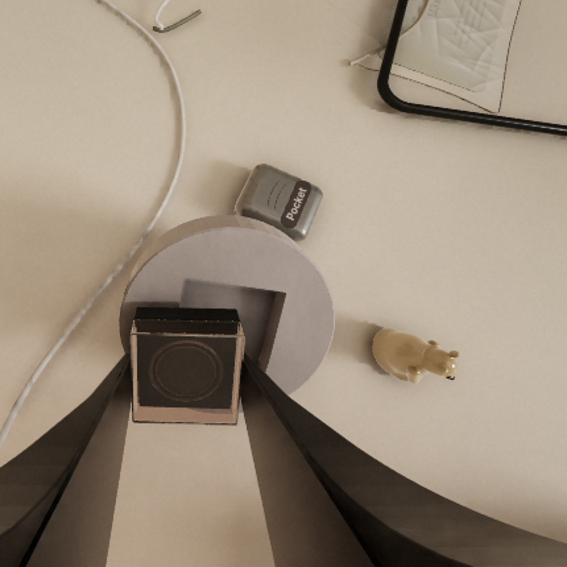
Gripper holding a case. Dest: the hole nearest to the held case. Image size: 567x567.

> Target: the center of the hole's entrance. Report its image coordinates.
(226,329)
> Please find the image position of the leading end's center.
(185,349)
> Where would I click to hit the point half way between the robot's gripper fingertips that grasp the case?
(183,359)
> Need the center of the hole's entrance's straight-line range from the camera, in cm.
15.3 cm
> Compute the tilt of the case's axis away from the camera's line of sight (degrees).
39
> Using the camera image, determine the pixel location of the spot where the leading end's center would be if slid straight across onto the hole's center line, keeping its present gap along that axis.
(227,334)
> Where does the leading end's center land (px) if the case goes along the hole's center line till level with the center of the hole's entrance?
(185,344)
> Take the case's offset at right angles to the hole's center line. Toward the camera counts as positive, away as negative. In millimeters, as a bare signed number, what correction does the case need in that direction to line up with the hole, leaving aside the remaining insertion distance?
5.3
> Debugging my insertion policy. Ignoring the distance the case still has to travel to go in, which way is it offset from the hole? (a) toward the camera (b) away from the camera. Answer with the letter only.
b
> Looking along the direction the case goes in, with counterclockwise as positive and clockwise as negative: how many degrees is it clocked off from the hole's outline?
8°
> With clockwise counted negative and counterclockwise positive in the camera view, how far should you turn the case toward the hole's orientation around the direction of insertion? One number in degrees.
-8°
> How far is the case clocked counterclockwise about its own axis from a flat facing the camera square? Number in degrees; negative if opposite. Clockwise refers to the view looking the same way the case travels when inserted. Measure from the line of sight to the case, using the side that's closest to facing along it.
-3
